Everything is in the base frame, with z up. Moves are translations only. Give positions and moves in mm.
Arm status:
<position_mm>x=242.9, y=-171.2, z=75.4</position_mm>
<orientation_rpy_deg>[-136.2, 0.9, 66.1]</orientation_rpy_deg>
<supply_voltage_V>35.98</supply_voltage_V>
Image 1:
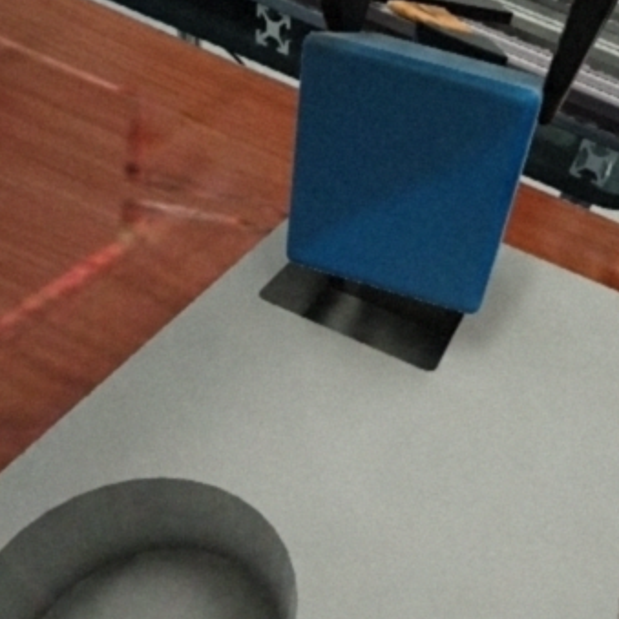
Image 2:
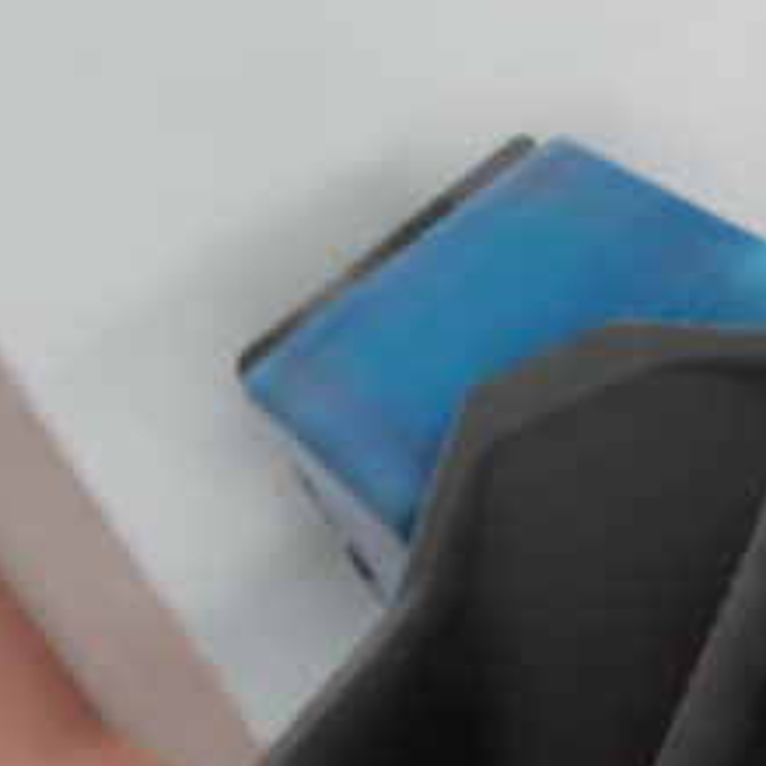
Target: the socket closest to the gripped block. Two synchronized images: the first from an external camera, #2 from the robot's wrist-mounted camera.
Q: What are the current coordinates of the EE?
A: x=242.9, y=-171.2, z=75.4
